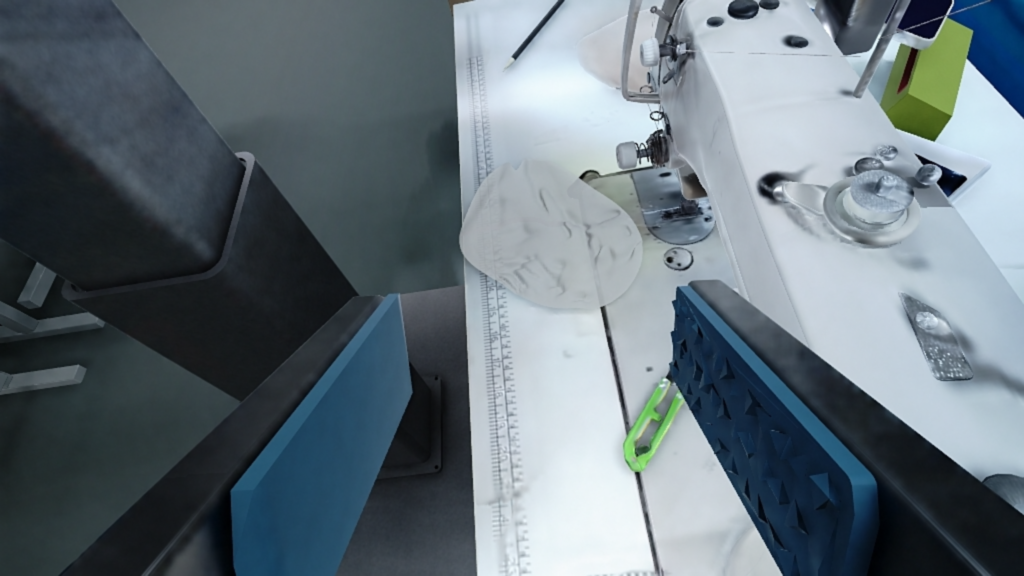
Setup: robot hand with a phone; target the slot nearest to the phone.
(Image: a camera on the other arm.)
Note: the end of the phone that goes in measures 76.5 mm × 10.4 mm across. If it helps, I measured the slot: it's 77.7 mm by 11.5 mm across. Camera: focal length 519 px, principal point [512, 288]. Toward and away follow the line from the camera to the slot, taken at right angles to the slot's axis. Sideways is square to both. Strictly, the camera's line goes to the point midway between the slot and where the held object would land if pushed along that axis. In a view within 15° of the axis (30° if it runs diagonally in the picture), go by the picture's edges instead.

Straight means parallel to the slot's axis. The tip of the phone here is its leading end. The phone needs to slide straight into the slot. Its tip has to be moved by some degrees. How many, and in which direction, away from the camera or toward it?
10 degrees, away from the camera.

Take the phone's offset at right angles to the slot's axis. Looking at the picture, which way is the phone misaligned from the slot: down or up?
Up

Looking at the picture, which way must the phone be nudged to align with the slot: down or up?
Down

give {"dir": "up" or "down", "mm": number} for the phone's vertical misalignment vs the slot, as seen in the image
{"dir": "up", "mm": 34.8}

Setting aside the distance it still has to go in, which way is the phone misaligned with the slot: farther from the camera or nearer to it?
Nearer

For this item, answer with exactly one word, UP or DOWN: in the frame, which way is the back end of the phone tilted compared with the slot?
DOWN

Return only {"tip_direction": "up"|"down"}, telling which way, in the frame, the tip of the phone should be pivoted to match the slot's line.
{"tip_direction": "down"}
